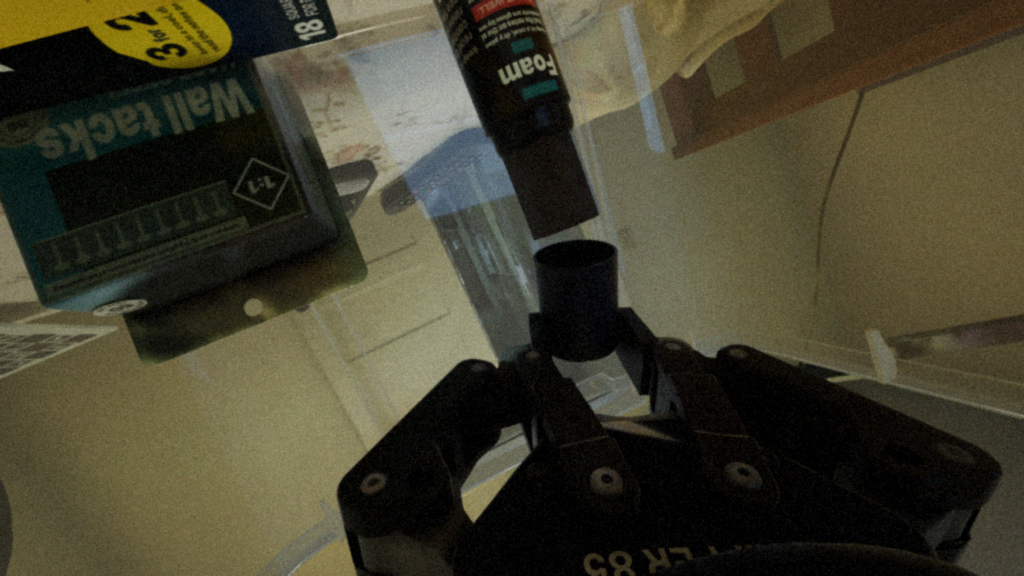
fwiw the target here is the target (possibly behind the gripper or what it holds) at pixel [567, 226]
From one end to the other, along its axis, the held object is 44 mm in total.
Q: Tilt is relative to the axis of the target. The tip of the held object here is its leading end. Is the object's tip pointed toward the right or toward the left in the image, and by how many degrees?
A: Toward the right, 15°

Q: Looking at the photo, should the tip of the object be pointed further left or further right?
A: It should be pointed further left.

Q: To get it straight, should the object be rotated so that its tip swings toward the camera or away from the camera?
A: Away from the camera

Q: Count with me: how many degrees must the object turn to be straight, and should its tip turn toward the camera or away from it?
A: 13 degrees, away from the camera.

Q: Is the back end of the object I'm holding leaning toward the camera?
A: No.

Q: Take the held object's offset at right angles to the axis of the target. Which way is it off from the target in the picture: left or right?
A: Left
